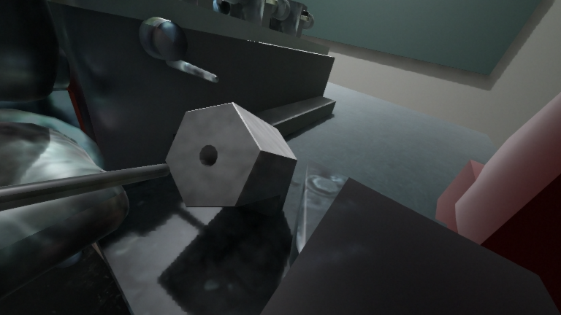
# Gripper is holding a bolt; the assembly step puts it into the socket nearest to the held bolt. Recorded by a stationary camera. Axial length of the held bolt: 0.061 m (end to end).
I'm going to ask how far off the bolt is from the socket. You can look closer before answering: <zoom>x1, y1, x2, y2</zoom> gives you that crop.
<zoom>20, 40, 250, 270</zoom>
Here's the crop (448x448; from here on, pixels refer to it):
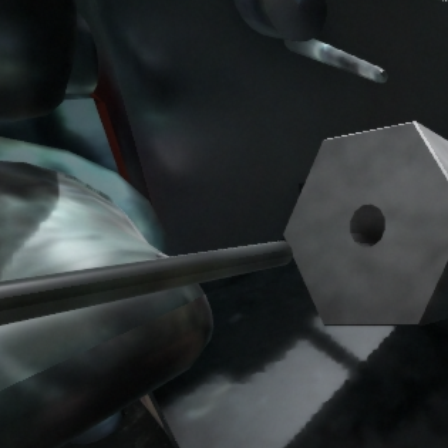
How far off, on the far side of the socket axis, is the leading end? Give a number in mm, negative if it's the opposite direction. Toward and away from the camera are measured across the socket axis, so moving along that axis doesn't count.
8.4
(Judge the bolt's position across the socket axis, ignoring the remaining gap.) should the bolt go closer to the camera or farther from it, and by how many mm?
closer to the camera, 8.4 mm
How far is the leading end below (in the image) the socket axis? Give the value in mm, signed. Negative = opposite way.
6.2
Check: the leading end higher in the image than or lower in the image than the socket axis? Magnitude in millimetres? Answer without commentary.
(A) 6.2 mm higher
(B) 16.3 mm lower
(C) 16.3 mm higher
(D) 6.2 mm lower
D
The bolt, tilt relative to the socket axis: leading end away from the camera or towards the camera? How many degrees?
Away, 4°
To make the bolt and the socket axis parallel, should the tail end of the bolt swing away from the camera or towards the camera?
Away
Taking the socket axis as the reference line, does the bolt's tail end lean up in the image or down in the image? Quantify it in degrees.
Down, 10°
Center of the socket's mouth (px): (367, 225)
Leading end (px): (285, 252)
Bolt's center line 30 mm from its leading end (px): (52, 293)
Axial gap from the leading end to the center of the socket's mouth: 10.7 mm
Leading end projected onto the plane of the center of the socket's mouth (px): (330, 253)
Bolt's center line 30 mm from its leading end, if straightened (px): (43, 245)
